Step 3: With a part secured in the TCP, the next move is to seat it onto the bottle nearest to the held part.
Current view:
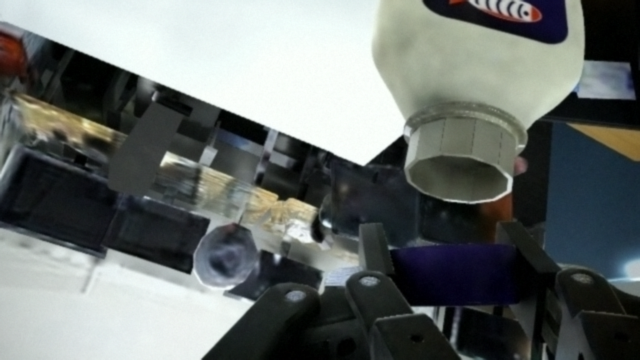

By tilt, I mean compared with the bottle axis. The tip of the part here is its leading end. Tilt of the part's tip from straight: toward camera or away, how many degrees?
Toward, 14°

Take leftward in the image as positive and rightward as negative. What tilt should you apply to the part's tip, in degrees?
-12°

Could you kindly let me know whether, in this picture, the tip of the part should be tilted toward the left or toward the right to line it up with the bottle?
The tip should be tilted toward the right.
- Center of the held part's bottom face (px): [445, 249]
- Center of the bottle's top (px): [457, 180]
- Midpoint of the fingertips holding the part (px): [436, 247]
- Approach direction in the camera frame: [0.24, -0.88, 0.40]
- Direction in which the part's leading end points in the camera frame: [-0.01, -0.97, 0.23]

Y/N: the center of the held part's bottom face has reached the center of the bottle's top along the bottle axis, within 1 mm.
No
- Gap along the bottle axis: 24.4 mm
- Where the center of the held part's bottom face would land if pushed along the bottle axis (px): [455, 180]
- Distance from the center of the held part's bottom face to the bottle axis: 0.5 mm
